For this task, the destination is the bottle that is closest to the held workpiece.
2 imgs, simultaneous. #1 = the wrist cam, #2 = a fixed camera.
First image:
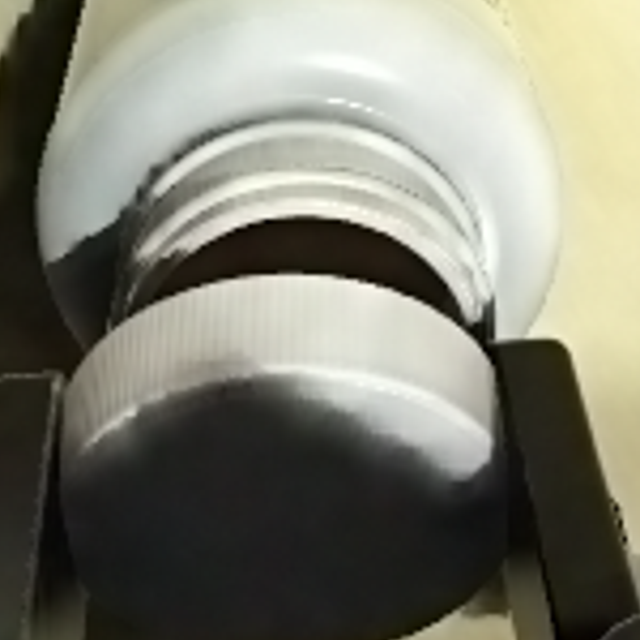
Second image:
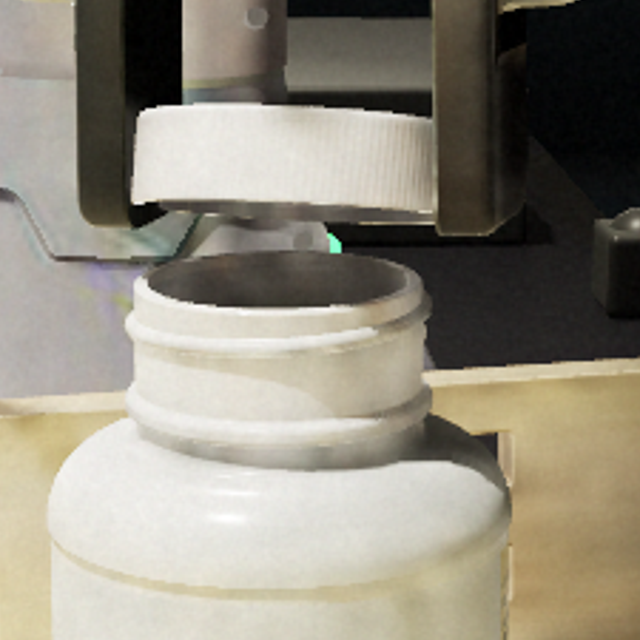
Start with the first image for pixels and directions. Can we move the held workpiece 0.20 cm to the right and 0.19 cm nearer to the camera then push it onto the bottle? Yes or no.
No. Swing the held workpiece's rear end 15 deg nearer to the camera, pivoting on its leading end. Then make that move, and guide it straight on.
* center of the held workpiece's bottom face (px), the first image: (282, 432)
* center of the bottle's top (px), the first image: (302, 365)
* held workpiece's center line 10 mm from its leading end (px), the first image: (286, 521)
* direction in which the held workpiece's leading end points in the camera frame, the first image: [0.00, -0.68, 0.73]
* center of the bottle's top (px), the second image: (278, 279)
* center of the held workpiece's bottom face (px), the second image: (298, 212)
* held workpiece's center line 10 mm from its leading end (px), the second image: (303, 130)
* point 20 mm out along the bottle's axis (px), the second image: (277, 117)
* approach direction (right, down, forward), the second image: [0.00, 0.99, 0.14]
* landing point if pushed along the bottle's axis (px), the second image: (299, 277)
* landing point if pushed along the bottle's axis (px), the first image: (281, 383)
